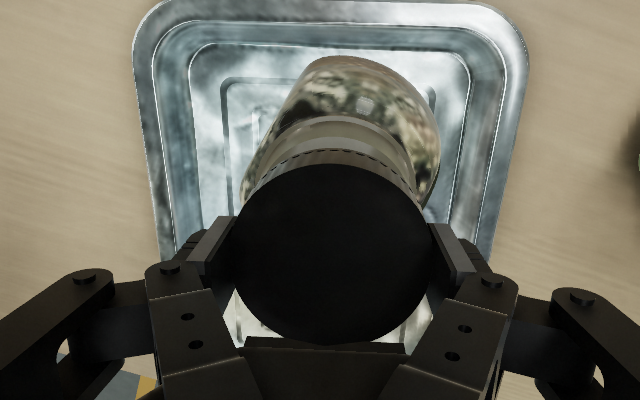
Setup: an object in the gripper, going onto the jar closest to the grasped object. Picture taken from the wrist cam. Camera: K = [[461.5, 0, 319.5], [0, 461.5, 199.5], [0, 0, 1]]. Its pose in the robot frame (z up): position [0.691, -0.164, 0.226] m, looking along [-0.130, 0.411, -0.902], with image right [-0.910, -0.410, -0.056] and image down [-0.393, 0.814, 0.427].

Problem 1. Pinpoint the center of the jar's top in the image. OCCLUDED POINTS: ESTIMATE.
(333, 210)
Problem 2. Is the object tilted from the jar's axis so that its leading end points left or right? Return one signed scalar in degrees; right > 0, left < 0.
0
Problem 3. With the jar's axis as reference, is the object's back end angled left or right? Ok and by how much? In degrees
0°
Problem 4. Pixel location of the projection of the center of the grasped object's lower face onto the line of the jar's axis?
(332, 223)
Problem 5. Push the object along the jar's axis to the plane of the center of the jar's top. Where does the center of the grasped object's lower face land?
(332, 224)
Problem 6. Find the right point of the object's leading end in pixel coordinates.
(424, 243)
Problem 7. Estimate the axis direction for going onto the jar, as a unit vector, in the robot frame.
[0.00, 0.00, -1.00]
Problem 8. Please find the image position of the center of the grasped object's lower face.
(331, 237)
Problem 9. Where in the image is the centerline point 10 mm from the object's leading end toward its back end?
(331, 250)
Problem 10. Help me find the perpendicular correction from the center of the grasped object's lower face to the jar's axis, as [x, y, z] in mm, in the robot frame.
[2.1, -5.2, 0.0]
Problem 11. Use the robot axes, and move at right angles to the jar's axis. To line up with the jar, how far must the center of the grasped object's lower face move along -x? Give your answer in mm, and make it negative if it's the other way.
-2.1
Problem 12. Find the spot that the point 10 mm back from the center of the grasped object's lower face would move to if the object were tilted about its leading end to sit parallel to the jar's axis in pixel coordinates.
(330, 252)
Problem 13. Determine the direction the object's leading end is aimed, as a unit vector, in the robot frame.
[-0.04, 0.10, -0.99]
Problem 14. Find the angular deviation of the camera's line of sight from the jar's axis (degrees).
27°
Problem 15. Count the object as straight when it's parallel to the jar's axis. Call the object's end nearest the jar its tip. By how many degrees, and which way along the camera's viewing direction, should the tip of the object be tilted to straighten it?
6° toward the camera
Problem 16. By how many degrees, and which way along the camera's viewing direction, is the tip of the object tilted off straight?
6° away from the camera
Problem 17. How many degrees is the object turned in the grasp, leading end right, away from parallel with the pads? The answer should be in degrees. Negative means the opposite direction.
0
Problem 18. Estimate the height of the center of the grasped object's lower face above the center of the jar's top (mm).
9.6 mm
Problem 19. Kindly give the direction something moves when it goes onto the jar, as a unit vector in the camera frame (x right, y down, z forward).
[0.06, -0.43, 0.90]
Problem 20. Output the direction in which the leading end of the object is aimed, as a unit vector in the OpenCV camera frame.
[0.05, -0.33, 0.94]
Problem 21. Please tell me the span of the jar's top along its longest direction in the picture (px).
153 px
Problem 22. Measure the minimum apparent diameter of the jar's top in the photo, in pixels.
138 px
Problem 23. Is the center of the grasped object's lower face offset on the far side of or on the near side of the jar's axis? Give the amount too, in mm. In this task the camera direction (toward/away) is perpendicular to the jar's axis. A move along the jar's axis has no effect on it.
Far side, 5.6 mm
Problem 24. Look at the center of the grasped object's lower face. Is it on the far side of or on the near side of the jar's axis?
Far side
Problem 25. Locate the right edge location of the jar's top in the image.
(411, 215)
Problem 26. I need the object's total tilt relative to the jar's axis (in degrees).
6°
